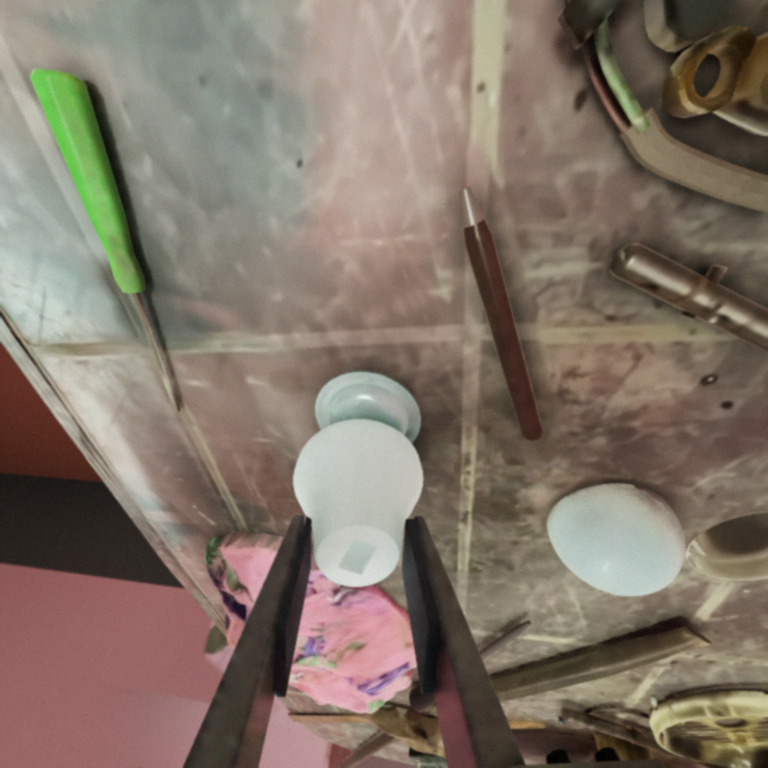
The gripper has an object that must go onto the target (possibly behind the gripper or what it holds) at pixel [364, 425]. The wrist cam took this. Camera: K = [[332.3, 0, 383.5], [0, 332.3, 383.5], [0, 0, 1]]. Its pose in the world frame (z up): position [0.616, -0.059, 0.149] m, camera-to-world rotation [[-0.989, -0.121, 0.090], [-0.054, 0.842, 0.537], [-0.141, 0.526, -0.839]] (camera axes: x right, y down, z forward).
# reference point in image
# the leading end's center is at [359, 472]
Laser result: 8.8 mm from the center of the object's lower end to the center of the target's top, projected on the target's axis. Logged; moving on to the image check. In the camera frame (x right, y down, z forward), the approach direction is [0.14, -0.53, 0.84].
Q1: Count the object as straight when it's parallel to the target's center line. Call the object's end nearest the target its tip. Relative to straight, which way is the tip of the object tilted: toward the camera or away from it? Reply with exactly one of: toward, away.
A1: away
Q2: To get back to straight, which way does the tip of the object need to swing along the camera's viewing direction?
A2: Toward the camera
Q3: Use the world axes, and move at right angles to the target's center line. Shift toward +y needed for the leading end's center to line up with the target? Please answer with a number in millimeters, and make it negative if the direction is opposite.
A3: -21.3
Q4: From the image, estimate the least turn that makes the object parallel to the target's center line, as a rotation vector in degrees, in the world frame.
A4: [-11, 11, 0]
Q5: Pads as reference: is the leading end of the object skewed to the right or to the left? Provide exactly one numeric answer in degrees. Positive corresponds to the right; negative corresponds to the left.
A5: 0
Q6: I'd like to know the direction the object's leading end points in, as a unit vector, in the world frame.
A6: [0.19, 0.20, -0.96]
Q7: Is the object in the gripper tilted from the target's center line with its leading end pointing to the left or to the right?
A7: left
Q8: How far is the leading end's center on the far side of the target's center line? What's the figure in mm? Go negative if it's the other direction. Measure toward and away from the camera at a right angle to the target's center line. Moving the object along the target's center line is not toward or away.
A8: 21.1
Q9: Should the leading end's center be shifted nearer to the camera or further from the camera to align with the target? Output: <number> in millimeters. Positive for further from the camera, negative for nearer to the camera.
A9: -21.1
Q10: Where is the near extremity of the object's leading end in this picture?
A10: [372, 419]
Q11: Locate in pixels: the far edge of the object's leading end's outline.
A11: [347, 519]
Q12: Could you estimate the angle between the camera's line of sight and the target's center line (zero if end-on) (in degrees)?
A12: 41
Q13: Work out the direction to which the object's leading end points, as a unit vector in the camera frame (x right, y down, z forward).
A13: [-0.06, -0.36, 0.93]
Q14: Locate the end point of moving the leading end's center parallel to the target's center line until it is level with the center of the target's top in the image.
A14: [362, 459]
